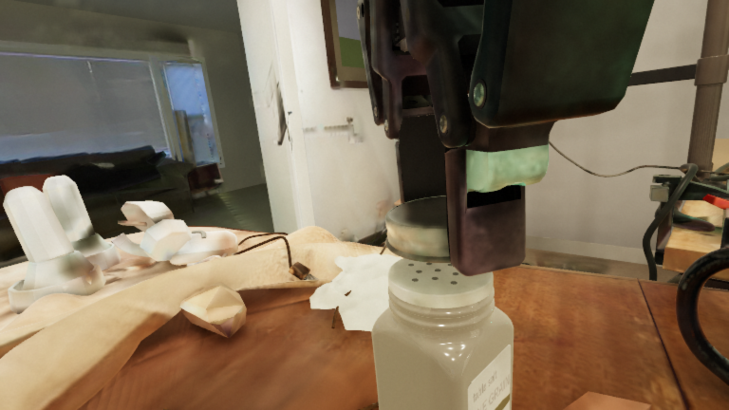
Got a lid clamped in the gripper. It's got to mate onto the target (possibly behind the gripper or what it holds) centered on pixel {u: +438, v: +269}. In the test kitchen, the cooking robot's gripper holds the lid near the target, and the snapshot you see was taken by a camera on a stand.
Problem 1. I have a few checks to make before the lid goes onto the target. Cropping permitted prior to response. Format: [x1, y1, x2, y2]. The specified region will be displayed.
[340, 170, 560, 390]
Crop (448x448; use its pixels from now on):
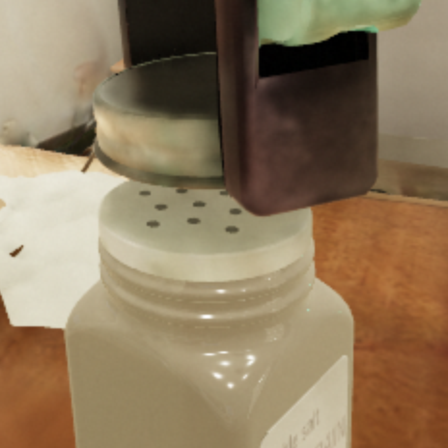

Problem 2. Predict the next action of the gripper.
Move the lid 3 mm left. Then guide it straight on.
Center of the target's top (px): (201, 203)
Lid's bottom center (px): (215, 139)
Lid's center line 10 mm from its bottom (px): (211, 87)
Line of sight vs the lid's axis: 68.9°
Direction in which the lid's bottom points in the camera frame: [0.13, 0.96, 0.25]
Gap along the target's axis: 13 mm
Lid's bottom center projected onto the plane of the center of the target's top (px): (217, 203)
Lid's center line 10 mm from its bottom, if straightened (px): (213, 86)
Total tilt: 2.4°
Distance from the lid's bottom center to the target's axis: 3 mm
